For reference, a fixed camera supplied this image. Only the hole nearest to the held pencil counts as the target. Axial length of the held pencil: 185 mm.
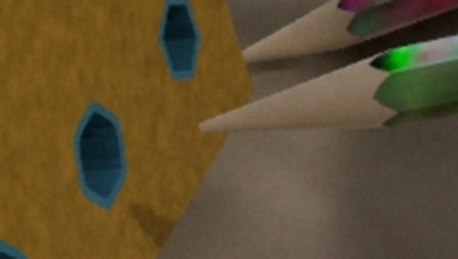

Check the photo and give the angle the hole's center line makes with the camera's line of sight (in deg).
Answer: 61 degrees
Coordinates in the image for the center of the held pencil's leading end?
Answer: (200, 128)
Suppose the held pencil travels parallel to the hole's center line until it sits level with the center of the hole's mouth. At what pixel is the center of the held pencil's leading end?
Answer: (78, 137)
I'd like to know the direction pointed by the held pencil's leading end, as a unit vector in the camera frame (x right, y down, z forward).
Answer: [-0.91, 0.16, 0.39]
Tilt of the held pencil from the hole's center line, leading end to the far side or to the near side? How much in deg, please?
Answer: near side, 11 degrees
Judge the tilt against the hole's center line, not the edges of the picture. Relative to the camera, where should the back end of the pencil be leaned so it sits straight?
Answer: Toward the camera
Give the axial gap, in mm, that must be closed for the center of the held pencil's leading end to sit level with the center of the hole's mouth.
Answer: 14.4 mm
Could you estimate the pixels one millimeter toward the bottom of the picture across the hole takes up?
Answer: 9.1
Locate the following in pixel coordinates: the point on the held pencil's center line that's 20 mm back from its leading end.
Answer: (398, 87)
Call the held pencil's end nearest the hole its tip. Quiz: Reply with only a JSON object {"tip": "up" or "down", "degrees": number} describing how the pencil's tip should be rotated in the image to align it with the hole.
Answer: {"tip": "up", "degrees": 7}
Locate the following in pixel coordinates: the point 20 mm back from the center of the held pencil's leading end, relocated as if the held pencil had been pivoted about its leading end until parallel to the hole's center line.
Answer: (391, 112)
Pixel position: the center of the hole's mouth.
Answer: (100, 155)
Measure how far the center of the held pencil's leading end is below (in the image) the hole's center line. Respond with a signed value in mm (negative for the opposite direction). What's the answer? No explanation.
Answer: -2.1
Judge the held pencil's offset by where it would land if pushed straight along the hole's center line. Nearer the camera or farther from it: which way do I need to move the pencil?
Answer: Farther from it.
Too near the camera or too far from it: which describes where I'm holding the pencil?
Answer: Too near the camera.
